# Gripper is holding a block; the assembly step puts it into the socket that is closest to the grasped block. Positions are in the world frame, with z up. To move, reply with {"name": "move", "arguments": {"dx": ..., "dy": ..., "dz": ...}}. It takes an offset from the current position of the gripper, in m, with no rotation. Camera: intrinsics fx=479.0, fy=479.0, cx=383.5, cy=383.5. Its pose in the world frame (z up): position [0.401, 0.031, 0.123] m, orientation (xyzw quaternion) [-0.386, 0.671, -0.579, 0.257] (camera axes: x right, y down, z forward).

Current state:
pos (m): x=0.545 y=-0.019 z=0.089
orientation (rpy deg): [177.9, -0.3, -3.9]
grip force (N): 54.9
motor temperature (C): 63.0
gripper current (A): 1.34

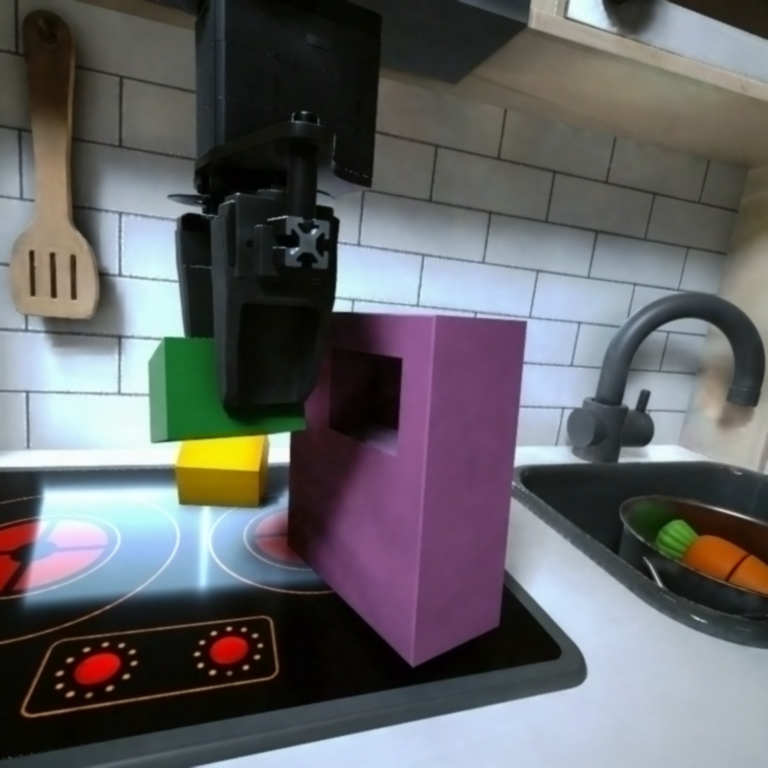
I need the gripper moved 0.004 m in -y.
{"name": "move", "arguments": {"dx": 0.000, "dy": -0.004, "dz": 0.000}}
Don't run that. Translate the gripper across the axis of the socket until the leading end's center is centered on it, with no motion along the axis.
{"name": "move", "arguments": {"dx": -0.010, "dy": 0.000, "dz": 0.000}}
